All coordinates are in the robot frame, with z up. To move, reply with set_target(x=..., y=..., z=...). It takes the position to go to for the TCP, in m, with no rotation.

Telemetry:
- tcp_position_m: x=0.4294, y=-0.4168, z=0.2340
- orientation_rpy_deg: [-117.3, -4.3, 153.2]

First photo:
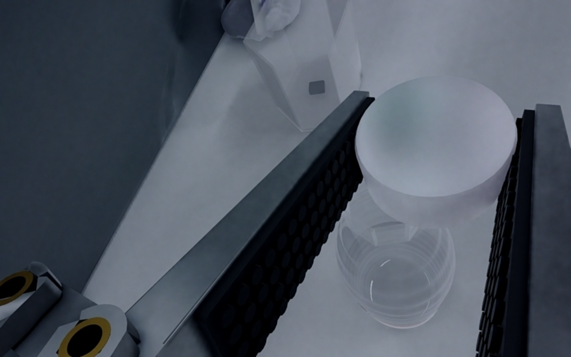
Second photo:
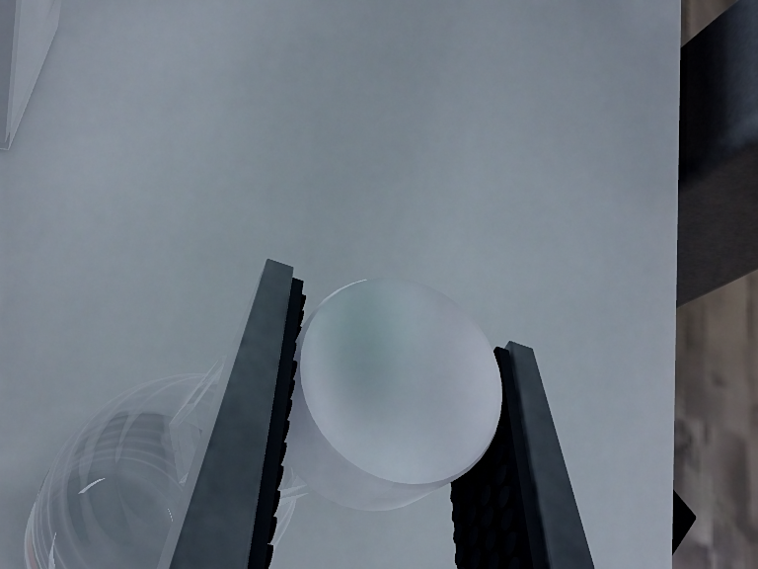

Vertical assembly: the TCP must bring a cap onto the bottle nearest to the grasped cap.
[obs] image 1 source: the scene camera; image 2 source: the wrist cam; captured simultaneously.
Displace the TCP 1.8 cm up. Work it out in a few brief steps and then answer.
Now at x=0.4294, y=-0.4168, z=0.2340
Move by x=0.0000, y=0.0000, z=0.0180
x: 0.4294 + 0.0000 = 0.4294
y: -0.4168 + 0.0000 = -0.4168
z: 0.2340 + 0.0180 = 0.2520
Final answer: set_target(x=0.4294, y=-0.4168, z=0.2520)
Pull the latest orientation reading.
[-117.3, -4.3, 153.2]
